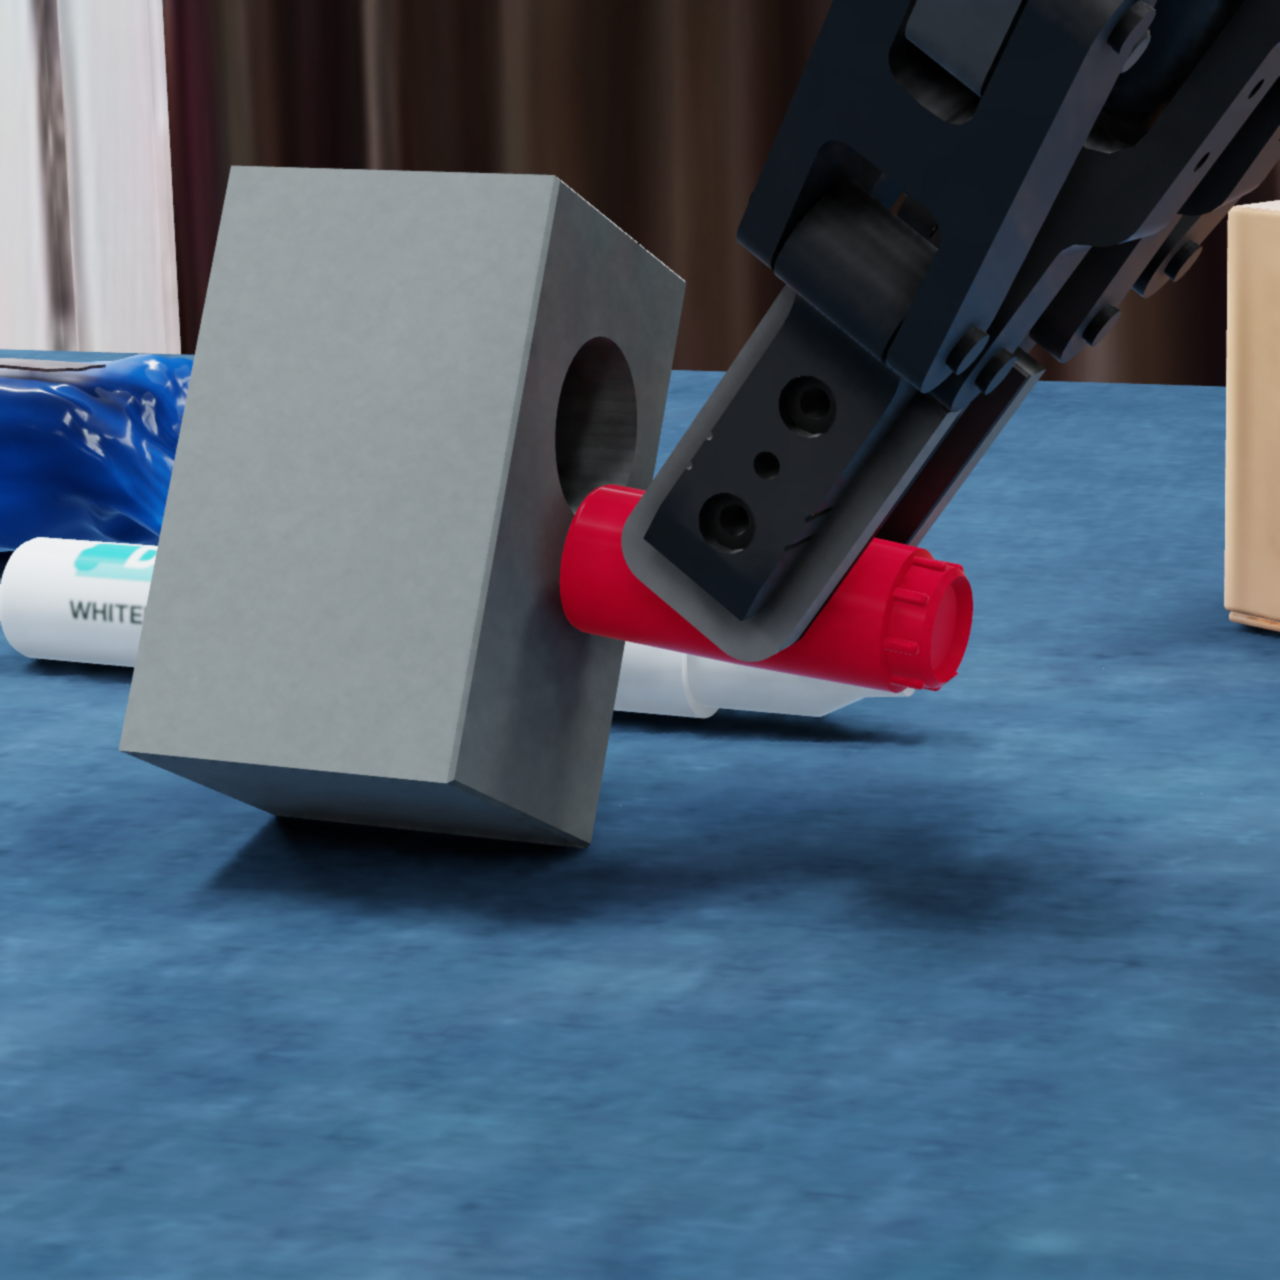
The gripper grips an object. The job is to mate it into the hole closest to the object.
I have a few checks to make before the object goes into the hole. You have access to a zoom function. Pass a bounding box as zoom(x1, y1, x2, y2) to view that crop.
zoom(310, 70, 1060, 820)
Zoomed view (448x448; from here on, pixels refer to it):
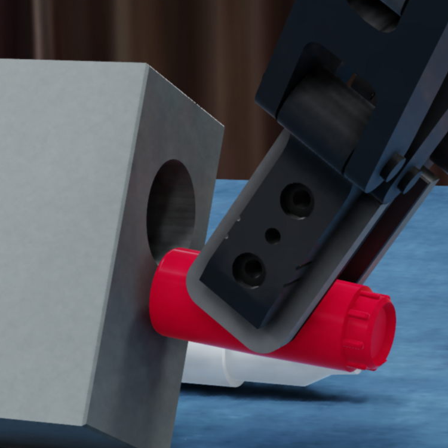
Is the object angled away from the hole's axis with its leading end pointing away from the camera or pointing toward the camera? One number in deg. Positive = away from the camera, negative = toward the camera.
0
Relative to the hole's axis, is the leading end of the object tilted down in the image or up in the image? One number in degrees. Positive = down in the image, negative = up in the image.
-6
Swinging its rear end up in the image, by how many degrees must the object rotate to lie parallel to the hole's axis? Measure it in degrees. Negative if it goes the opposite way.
6
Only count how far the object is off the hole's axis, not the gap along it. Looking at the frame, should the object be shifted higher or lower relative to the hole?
Higher
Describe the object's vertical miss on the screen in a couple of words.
Too far down
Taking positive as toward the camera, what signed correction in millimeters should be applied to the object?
-5 mm
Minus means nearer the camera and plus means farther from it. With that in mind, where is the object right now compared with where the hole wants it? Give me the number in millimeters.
-5 mm
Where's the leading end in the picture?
[169, 291]
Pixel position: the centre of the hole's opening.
[171, 215]
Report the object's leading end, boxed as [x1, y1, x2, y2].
[148, 246, 189, 335]
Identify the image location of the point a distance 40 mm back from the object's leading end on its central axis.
[364, 330]
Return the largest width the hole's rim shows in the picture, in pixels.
112 px
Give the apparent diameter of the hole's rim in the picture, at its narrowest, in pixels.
48 px
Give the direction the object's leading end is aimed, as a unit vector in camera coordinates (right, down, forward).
[-0.89, -0.19, 0.41]
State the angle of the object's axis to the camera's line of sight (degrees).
65 degrees
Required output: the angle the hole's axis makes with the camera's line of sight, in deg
64 degrees
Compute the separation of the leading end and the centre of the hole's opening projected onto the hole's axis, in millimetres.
3 mm
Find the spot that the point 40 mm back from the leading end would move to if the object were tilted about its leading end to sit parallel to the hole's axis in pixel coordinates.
[367, 305]
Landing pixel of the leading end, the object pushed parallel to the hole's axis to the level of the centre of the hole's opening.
[154, 290]
